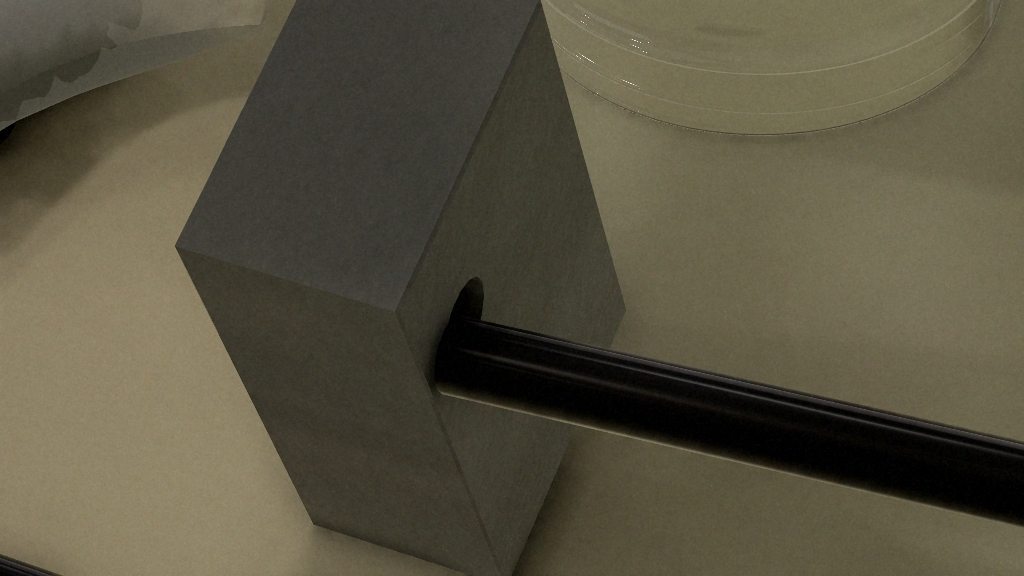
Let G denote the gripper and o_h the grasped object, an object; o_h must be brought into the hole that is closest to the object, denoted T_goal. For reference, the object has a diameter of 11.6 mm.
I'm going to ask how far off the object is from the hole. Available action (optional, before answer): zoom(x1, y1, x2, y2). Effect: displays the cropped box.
zoom(330, 170, 710, 550)
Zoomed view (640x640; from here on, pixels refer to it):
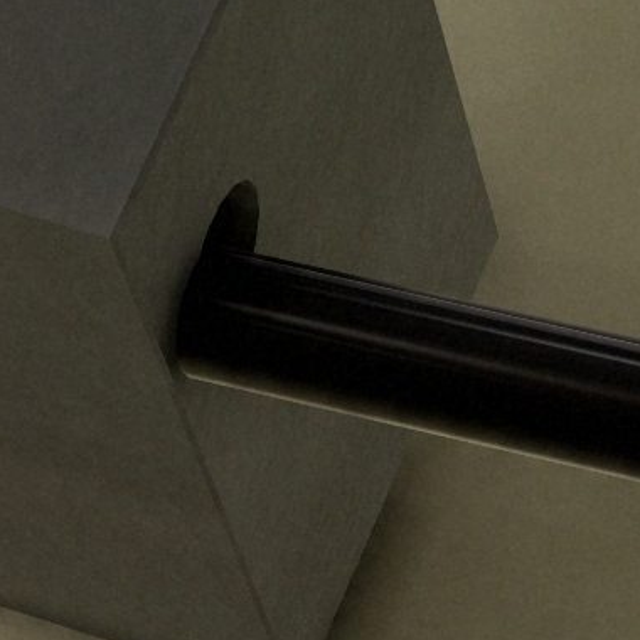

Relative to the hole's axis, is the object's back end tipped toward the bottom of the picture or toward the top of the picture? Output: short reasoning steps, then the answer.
Leading end at [203, 311]
30 mm back along its center line: [531, 385]
If it were straight, that would be at [529, 409]
The difference has a component of 23.4 px toward the top of the picture
At about 11.97 px/mm, that's 23.4 / 11.97 = 2.0 mm
Its back end leans asin(2.0 / 30) = 4° that way, so its leading end points toward the bottom of the picture
Final answer: up

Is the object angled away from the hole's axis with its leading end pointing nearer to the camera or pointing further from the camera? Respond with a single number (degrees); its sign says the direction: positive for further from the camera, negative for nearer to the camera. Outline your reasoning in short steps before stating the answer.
Leading end at [203, 311]
30 mm back along its center line: [531, 385]
If it were straight, that would be at [529, 409]
The difference has a component of 3.4 px nearer to the camera
At about 3.17 px/mm, that's 3.4 / 3.17 = 1.1 mm
Its back end leans asin(1.1 / 30) = 2° that way, so its leading end points further from the camera
Final answer: 2

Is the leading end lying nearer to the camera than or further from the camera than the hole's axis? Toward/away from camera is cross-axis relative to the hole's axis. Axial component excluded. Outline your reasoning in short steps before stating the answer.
Leading end at [203, 311], hole at [225, 257]
Gap along the axis ≈ 0.9 mm
Pushed straight in, it lands at [194, 308]
Its miss has a component of 15.6 px nearer to the camera
Scale that way ≈ 3.73 px/mm
Offset = 15.6 / 3.73 = 4.2 mm
Final answer: nearer
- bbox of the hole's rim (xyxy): [192, 180, 258, 334]
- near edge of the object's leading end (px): [180, 304]
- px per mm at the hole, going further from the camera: 3.7
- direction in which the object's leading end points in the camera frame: [-0.92, -0.20, 0.34]
